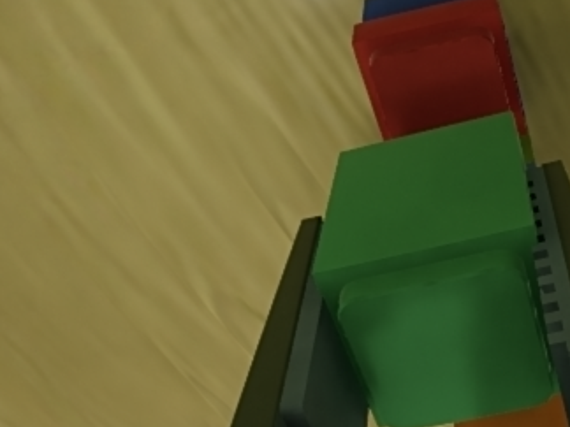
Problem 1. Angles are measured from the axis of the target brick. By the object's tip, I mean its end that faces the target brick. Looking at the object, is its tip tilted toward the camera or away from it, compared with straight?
away
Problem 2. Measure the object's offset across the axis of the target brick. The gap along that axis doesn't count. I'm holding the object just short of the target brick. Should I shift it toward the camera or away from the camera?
I should shift it toward the camera.
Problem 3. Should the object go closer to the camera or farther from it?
Closer
